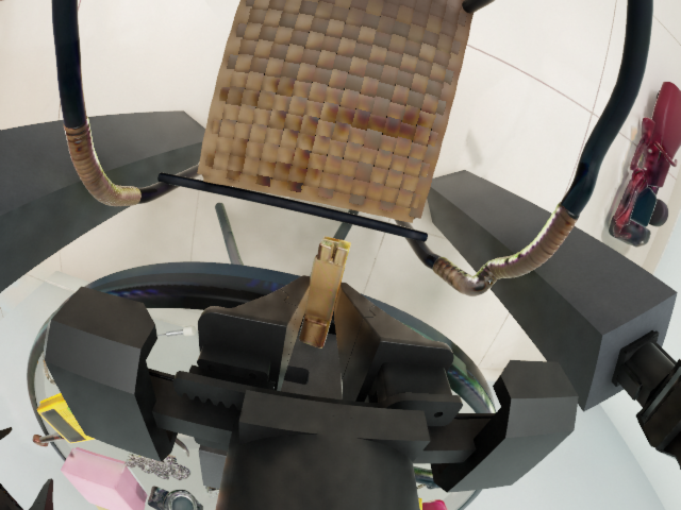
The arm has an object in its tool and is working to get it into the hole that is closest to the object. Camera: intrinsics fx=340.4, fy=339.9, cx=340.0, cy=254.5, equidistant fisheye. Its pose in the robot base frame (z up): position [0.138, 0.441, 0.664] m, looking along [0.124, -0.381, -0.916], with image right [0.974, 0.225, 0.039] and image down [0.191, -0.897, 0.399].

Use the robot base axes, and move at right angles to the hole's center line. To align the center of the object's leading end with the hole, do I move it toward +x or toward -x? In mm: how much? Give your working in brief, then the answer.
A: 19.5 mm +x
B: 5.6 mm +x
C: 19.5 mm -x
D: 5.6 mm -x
Move to the right ≈ -5.8 mm, along [1.00, 0.00, 0.09]
Move further from the camera ≈ 1.7 mm, along [0.09, 0.00, -1.00]
x: -5.8 × 1.0 + 1.7 × 0.09 = -5.6 mm
=> D
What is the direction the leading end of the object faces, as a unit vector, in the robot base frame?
[0.01, -1.00, -0.09]
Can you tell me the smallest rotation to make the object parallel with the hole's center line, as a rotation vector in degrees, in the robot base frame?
[-5, 0, -1]
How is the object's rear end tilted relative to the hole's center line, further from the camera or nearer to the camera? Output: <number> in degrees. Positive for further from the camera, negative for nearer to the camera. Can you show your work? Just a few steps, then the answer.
Leading end at (312, 340)
50 mm back along its center line: (329, 267)
If it were straight, that would be at (330, 263)
The difference has a component of 3.6 px nearer to the camera
At about 0.83 px/mm, that's 3.6 / 0.83 = 4.3 mm
Its rear end leans asin(4.3 / 50) = 5° that way, so its leading end points further from the camera
=> -5
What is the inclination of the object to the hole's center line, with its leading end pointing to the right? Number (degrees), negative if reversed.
0
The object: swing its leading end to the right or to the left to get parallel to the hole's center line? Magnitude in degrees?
0 degrees
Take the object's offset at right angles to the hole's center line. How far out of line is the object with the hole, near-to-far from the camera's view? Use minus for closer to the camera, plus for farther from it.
-1.7 mm
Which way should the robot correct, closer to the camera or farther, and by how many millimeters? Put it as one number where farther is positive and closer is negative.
+1.7 mm
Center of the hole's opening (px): (294, 374)
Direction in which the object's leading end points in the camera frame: [-0.22, 0.86, 0.46]
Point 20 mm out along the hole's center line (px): (299, 351)
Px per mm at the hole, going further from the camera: 1.1
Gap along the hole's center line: 31.2 mm
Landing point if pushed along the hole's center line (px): (303, 378)
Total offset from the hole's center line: 6.0 mm
